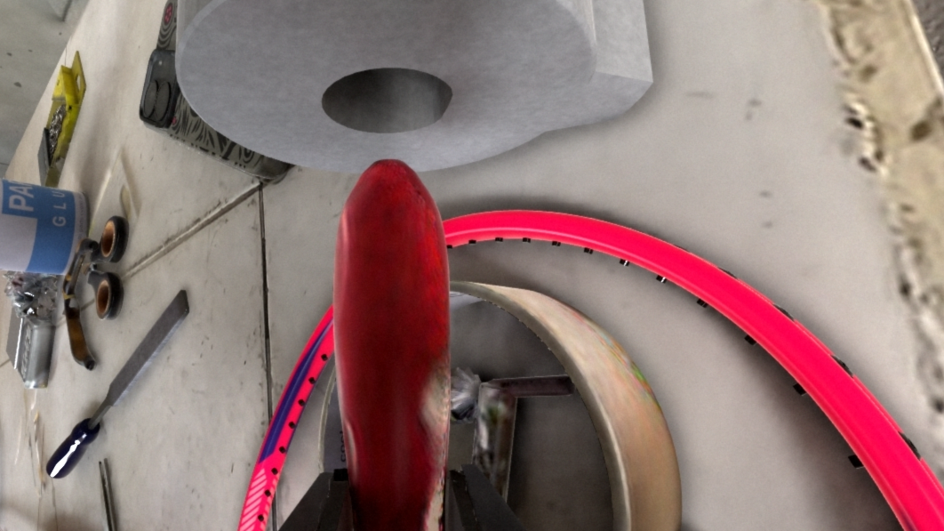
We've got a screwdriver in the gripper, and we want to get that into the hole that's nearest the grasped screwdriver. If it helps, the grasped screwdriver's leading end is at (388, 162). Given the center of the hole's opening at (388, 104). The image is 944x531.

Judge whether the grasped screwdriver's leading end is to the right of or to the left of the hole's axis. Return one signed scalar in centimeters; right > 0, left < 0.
-0.03
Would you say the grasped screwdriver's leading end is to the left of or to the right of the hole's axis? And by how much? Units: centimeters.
left, 0.03 cm
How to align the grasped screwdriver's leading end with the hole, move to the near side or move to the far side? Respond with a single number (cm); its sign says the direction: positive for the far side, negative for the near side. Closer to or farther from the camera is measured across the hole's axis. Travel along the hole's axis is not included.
0.59
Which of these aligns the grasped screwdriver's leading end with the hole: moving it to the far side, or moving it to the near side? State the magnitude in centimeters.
far side, 0.59 cm
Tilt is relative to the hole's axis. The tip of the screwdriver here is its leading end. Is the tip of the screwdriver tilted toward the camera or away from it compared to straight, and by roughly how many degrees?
Toward the camera, 3°
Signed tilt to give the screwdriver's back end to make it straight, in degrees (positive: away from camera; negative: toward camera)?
-3°
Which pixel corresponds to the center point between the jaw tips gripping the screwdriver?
(400, 497)
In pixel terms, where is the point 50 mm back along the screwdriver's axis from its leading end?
(396, 449)
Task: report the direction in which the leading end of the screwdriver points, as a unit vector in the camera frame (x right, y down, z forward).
[-0.03, -0.99, 0.12]
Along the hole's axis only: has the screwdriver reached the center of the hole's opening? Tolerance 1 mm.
no
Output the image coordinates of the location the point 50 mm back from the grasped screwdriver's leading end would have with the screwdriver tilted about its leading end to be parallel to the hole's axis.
(398, 451)
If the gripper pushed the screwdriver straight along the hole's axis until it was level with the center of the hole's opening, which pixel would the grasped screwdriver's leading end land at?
(386, 88)
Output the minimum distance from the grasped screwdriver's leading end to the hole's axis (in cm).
0.59 cm
